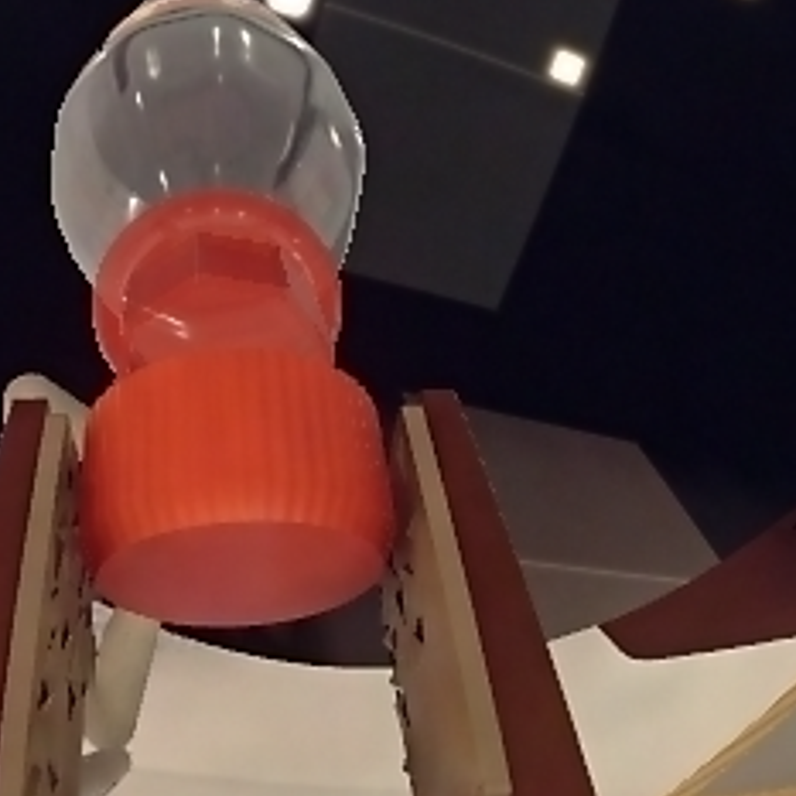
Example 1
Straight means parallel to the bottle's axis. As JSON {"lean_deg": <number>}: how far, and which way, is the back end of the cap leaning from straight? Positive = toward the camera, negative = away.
{"lean_deg": -25}
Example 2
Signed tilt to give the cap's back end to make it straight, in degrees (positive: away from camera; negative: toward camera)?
-25°
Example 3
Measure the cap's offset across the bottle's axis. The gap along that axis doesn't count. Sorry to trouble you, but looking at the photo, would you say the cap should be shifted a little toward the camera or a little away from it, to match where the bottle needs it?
toward
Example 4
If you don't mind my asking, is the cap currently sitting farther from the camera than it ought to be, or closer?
farther
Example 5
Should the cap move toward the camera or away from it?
toward
